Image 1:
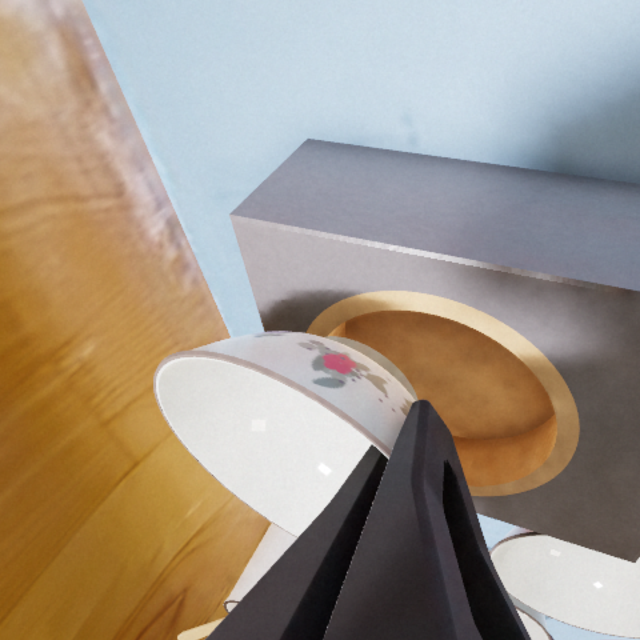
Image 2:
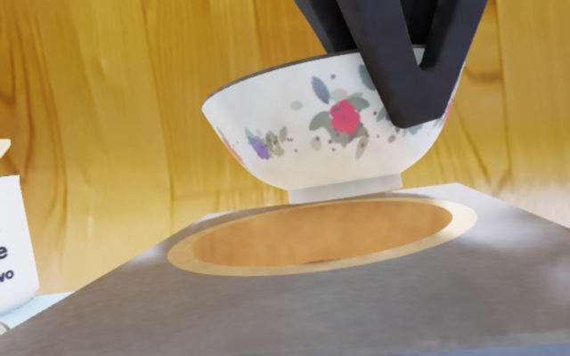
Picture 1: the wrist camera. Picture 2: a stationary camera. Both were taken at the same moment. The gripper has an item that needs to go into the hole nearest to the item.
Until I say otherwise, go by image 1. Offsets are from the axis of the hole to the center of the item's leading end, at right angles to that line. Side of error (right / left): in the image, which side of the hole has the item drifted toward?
Left

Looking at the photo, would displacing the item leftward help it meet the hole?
No

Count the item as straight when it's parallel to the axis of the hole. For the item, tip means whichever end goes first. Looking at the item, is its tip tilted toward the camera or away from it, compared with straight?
toward

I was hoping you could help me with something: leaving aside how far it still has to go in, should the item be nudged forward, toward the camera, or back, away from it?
back

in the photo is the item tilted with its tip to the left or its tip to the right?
right
